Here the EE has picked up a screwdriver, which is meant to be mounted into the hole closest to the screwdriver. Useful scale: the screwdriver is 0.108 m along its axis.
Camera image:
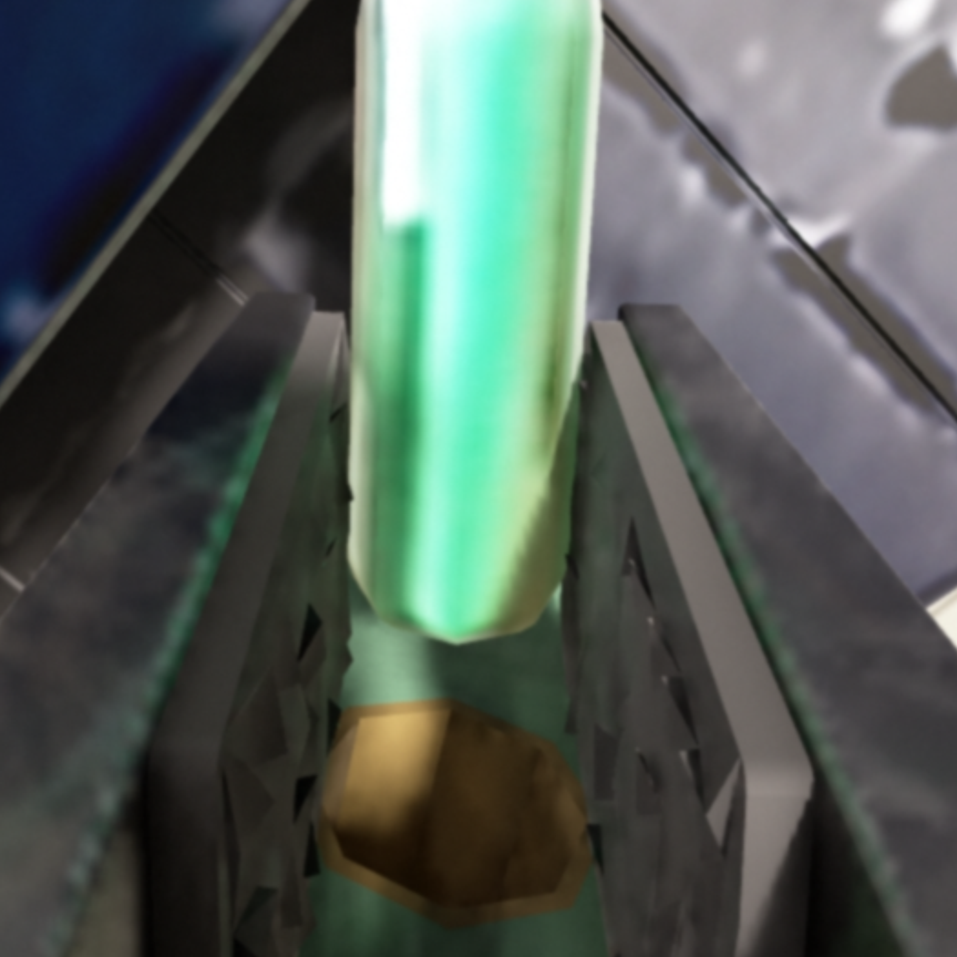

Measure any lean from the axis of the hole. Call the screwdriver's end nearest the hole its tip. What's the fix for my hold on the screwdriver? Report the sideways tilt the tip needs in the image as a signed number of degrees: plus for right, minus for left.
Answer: -9°
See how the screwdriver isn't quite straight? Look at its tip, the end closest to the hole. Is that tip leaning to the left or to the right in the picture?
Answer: Right
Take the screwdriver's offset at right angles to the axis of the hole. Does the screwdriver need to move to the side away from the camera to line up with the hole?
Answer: No
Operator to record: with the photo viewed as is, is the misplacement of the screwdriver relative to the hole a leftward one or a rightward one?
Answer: Leftward
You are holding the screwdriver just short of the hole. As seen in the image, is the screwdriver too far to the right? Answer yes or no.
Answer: No
